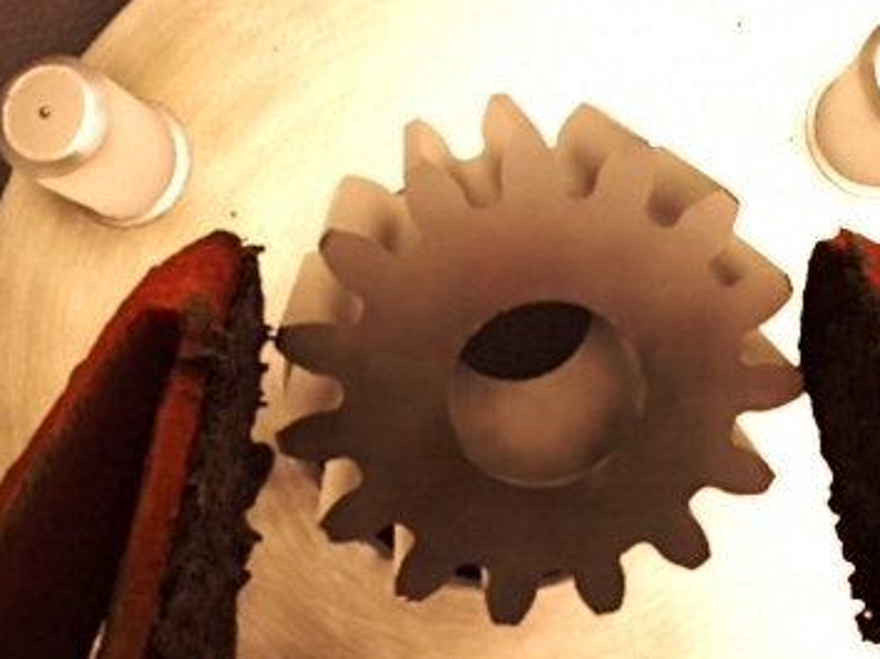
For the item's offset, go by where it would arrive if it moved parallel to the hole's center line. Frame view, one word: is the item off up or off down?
up
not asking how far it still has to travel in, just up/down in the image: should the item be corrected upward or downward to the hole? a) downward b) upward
a
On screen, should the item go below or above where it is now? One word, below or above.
below
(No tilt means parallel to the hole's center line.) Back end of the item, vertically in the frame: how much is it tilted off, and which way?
21°, down
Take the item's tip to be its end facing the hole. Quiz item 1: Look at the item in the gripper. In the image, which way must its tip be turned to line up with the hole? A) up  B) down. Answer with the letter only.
B
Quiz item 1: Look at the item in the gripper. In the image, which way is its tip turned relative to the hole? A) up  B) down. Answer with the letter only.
A
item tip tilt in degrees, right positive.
-8
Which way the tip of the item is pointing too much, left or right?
It points too much to the left.
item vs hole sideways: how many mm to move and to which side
3 mm, left
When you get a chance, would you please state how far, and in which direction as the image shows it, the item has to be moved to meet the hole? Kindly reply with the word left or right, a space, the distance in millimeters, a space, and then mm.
left 3 mm
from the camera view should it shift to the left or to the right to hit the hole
to the left
